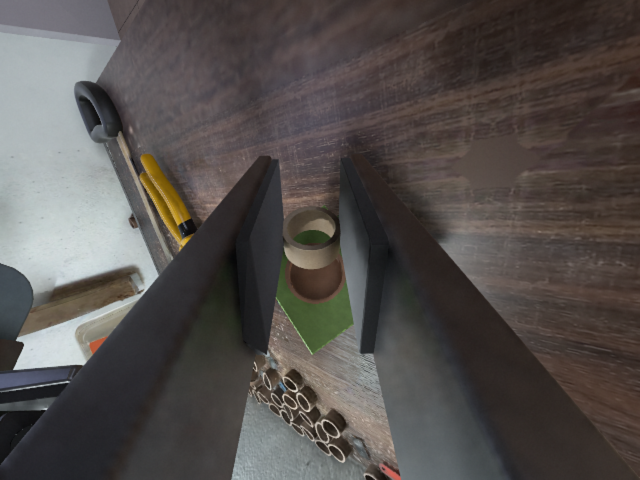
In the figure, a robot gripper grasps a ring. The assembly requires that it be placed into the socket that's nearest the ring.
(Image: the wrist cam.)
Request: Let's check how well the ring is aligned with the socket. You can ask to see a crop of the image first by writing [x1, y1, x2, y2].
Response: [280, 210, 420, 350]
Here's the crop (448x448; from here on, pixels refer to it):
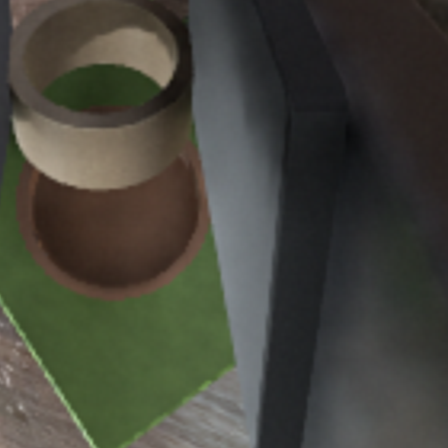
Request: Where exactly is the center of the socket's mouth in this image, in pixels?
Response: (114, 199)
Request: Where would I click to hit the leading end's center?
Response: (103, 117)
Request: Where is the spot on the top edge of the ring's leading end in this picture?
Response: (105, 52)
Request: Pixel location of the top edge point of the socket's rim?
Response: (114, 115)
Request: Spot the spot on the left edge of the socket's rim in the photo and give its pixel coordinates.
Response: (27, 199)
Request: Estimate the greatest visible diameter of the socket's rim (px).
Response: 174
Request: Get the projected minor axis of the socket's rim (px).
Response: 171
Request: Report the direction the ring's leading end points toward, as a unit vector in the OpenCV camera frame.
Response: [0.01, 0.64, 0.77]
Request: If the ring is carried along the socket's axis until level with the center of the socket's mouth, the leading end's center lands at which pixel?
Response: (110, 167)
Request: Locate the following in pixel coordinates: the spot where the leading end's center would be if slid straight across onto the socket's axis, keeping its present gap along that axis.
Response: (107, 157)
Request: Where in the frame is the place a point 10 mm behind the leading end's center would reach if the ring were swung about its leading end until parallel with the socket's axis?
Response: (99, 94)
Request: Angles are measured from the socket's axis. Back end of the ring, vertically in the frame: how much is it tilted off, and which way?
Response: 24.9°, up
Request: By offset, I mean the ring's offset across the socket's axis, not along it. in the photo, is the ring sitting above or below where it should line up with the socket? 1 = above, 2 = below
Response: 1
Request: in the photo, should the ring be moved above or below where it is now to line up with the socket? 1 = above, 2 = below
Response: 2
